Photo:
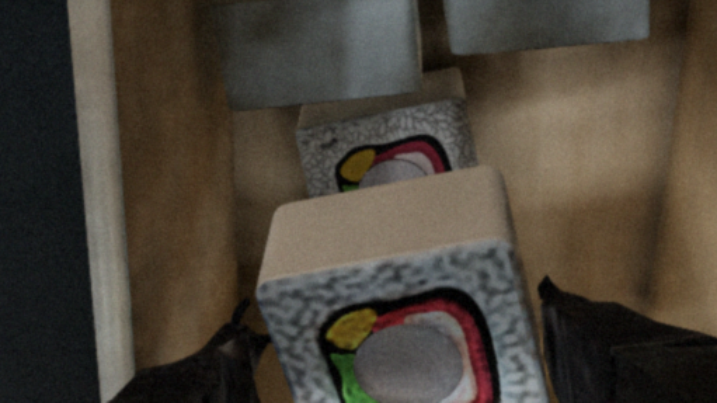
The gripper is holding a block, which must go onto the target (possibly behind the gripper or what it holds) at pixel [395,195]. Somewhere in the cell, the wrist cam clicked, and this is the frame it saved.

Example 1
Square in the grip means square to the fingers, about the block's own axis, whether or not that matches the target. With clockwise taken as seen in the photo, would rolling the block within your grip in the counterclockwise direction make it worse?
Yes

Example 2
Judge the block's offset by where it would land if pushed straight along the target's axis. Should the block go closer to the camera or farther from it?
Farther

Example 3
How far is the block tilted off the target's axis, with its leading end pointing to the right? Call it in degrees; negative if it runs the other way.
0

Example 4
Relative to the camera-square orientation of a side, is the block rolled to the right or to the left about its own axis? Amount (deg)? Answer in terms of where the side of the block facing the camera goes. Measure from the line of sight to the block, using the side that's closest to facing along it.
Left, 13 deg

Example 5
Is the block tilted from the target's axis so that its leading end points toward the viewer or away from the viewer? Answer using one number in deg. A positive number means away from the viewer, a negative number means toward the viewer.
-8

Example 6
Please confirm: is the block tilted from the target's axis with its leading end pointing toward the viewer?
Yes

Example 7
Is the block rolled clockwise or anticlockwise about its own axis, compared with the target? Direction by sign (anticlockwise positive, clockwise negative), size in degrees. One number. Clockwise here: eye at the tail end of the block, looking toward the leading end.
1
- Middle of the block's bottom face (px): x=409, y=272
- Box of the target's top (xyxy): [289, 97, 496, 285]
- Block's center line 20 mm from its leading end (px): x=409, y=357
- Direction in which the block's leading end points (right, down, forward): [0.00, -0.47, 0.88]
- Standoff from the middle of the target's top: 43.1 mm
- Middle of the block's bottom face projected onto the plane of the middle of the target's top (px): x=407, y=167
